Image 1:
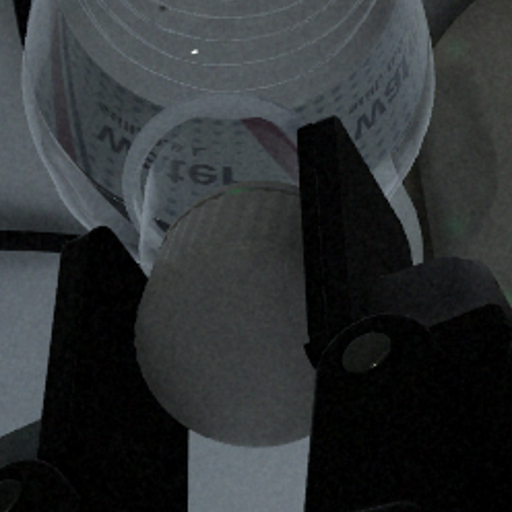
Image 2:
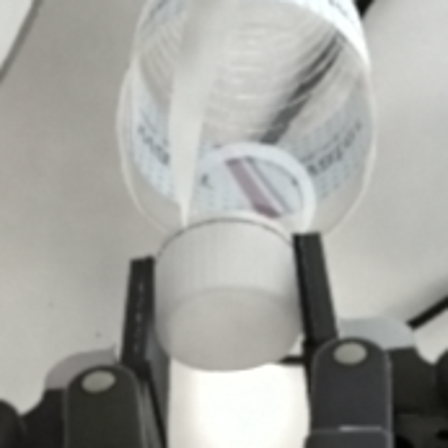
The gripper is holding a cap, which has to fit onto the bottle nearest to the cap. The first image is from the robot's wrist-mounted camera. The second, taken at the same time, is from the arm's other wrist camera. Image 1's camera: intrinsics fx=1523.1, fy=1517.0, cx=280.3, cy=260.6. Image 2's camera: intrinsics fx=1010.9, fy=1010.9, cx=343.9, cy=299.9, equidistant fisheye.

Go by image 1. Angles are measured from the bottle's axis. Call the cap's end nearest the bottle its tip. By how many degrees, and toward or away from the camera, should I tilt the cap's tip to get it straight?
9 degrees, toward the camera.
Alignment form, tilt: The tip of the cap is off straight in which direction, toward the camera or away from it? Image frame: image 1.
The tip is off straight by 9° away from the camera.
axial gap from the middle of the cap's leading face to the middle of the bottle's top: 5.9 mm
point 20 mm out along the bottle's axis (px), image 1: (225, 351)
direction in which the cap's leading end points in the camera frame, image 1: [0.09, -0.41, 0.91]
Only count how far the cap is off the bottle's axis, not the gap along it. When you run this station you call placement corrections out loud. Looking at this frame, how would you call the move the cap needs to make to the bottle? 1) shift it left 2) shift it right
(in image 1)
1
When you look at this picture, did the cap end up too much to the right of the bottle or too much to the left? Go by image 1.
right
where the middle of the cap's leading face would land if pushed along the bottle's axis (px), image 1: (264, 256)
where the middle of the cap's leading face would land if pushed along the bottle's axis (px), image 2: (226, 242)
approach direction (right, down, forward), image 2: [-0.08, -0.62, 0.78]
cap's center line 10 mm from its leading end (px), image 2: (228, 299)
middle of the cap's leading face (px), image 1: (264, 283)
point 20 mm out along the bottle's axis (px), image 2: (249, 313)
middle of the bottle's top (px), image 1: (226, 256)
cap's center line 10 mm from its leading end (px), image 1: (256, 318)
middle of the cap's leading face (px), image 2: (226, 260)
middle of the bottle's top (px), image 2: (248, 250)
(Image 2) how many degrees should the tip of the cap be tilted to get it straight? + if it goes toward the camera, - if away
-11°
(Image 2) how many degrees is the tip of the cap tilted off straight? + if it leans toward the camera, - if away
+11°
